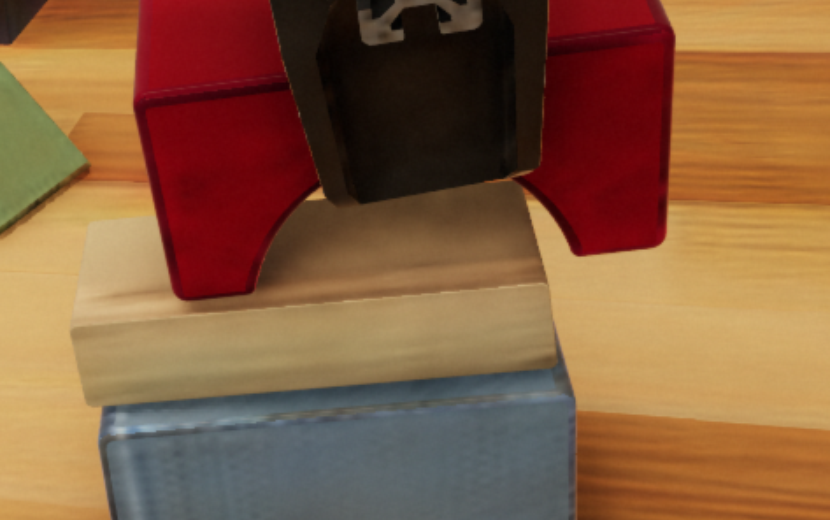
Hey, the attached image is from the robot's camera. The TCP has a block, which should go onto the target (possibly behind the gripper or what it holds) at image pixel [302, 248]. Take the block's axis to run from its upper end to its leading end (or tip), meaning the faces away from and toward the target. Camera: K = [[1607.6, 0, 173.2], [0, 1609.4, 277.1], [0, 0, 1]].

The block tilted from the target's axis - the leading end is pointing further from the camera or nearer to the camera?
further
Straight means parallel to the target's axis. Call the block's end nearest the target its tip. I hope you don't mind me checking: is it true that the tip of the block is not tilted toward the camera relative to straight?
Yes
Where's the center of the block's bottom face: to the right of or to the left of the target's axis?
right
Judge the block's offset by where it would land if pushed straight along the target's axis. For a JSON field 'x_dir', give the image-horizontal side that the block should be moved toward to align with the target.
left
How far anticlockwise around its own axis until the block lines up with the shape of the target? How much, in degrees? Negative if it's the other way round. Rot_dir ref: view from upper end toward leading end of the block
-0.9
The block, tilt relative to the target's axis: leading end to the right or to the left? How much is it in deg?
right, 0.9°
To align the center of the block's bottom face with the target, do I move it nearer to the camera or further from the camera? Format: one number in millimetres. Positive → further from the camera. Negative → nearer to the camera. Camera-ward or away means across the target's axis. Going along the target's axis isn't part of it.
-4
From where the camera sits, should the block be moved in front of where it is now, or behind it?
in front
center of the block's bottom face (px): (405, 209)
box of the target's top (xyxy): [65, 174, 552, 327]
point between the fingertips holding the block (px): (418, 84)
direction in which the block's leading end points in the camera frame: [0.16, 0.77, 0.62]
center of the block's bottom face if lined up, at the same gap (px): (301, 236)
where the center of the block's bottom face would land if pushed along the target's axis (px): (406, 221)
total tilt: 5.7°
